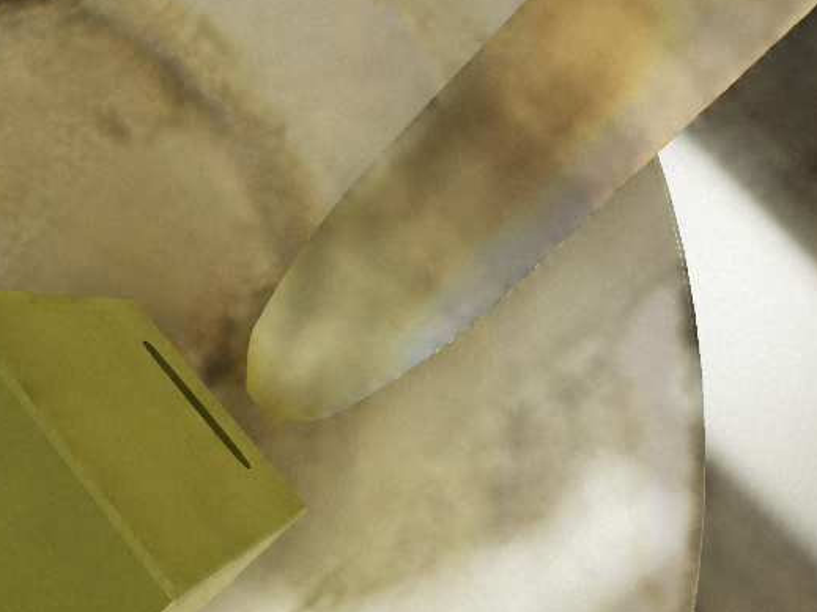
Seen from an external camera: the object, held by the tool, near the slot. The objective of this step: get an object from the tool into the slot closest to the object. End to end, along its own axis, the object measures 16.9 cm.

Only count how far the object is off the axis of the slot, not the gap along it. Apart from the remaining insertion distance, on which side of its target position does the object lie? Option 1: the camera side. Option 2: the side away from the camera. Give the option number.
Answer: 1
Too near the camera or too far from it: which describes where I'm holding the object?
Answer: Too near the camera.
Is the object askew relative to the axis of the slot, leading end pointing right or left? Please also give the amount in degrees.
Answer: 1 degree left
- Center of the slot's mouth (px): [195, 403]
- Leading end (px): [258, 403]
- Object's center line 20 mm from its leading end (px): [399, 266]
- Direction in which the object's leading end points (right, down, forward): [-0.70, 0.67, 0.25]
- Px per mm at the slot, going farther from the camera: 3.8
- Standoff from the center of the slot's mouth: 7 mm
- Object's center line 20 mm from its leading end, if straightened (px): [398, 264]
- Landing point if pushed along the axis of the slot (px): [212, 448]
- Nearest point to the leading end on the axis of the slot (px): [238, 360]
